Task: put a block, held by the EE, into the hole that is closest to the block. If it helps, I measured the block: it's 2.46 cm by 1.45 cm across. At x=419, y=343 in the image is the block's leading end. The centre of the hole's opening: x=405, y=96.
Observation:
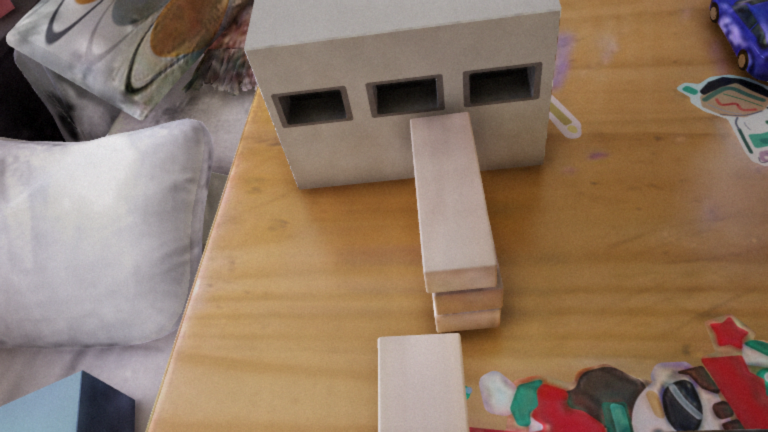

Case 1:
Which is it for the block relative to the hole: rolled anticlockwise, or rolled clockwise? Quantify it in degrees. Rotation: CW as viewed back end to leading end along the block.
2.1° clockwise
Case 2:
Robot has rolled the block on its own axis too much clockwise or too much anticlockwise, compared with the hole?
clockwise
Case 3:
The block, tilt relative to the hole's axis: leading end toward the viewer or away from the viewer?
Toward
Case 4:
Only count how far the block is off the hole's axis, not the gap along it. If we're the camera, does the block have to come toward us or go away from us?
toward us
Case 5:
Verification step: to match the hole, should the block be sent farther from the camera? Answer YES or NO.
NO
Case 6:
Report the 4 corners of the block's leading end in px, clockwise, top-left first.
x=377, y=336, x=460, y=331, x=459, y=350, x=382, y=354
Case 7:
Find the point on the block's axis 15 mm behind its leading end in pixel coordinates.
x=422, y=392
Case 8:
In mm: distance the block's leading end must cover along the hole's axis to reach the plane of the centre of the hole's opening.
107 mm
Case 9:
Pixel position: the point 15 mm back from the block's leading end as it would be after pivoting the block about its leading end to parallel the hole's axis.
x=422, y=391
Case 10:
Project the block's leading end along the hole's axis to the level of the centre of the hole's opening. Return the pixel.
x=406, y=108
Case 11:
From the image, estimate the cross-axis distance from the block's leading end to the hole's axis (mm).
6
